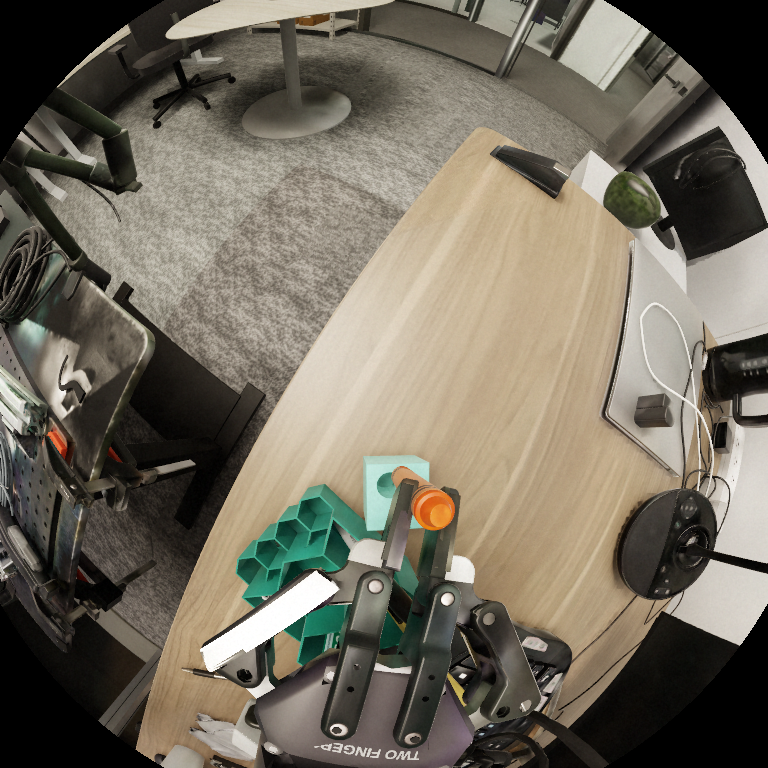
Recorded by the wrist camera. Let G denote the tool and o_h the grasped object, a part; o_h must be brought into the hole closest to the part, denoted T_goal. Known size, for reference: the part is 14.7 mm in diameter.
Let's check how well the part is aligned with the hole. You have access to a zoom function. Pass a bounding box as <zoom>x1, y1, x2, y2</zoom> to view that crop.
<zoom>360, 430, 460, 530</zoom>
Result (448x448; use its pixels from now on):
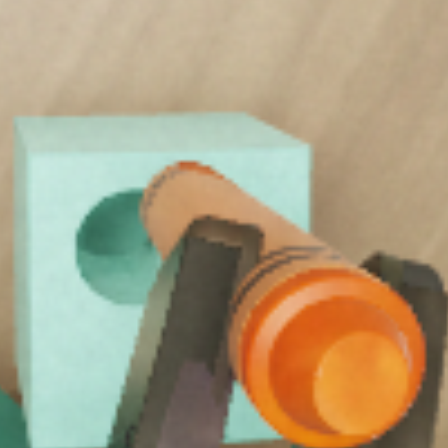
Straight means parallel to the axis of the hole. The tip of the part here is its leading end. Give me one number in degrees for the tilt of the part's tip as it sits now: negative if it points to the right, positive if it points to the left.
-3°
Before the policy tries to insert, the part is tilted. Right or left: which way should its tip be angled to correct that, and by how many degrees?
Left, 3 degrees
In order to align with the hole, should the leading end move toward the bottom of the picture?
yes
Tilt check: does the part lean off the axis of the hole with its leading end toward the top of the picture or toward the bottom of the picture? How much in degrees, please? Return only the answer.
down, 4 deg
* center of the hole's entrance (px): (135, 248)
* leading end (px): (187, 206)
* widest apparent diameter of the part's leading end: 93 px
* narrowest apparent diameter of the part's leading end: 90 px
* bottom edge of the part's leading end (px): (187, 251)
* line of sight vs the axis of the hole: 14 deg
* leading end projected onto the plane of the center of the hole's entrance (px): (184, 203)
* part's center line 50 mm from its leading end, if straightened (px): (256, 278)
